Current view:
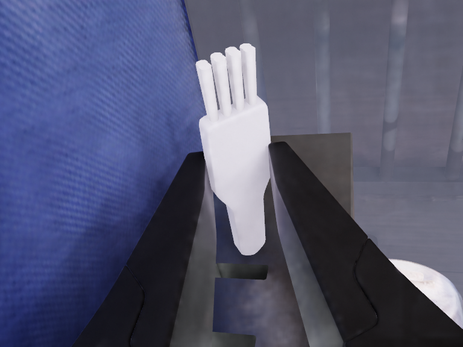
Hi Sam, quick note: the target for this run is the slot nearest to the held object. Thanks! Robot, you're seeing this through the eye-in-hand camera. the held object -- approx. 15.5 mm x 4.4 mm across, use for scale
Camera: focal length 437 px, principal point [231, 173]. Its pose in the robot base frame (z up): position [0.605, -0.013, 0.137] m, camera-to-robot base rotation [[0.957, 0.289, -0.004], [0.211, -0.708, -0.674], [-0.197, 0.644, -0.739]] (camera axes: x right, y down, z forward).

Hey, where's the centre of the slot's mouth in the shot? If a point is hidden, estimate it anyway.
[240, 271]

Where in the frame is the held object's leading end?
[250, 249]

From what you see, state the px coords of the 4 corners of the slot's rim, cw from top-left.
[215, 262], [268, 265], [266, 280], [211, 277]

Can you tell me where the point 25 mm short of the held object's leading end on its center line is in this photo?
[243, 190]

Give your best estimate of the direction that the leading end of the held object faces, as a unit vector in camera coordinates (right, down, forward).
[0.11, 0.70, 0.71]

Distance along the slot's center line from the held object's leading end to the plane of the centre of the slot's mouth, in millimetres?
8.9 mm

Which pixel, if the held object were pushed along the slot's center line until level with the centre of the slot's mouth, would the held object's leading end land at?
[255, 269]

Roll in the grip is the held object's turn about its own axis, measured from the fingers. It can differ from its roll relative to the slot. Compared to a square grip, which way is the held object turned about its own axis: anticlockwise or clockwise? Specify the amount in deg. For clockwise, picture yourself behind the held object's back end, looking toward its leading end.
anticlockwise, 26 degrees

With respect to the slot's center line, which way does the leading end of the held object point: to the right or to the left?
left

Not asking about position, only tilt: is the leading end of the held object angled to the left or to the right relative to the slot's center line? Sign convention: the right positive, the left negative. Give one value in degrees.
-4

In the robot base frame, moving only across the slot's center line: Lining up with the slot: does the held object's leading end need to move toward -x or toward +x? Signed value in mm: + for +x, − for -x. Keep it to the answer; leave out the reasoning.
-4.2

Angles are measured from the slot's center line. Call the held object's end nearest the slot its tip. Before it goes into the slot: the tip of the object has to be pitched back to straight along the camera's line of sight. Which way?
Toward the lens

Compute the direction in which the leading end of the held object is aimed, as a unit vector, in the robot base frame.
[0.30, -0.95, -0.09]

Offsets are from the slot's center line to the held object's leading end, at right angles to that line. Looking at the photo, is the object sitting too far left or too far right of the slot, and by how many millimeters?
Too far right, 4.6 mm

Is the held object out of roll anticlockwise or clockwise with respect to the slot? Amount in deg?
anticlockwise, 40 degrees

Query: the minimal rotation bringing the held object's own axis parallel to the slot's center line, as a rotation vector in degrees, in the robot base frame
[-5, -2, 6]
